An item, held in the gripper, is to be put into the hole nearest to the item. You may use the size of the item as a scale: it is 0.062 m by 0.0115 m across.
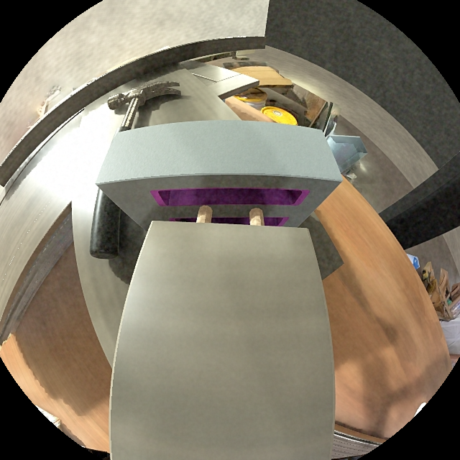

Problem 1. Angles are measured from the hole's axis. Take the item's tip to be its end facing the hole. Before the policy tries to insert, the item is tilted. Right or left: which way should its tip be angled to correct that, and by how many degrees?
Left, 3 degrees
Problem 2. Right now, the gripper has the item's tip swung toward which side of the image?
Right
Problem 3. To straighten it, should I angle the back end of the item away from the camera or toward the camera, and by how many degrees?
Away from the camera, 20 degrees
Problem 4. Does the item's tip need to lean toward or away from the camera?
It needs to lean toward the camera.
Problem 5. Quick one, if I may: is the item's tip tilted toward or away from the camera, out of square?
Away
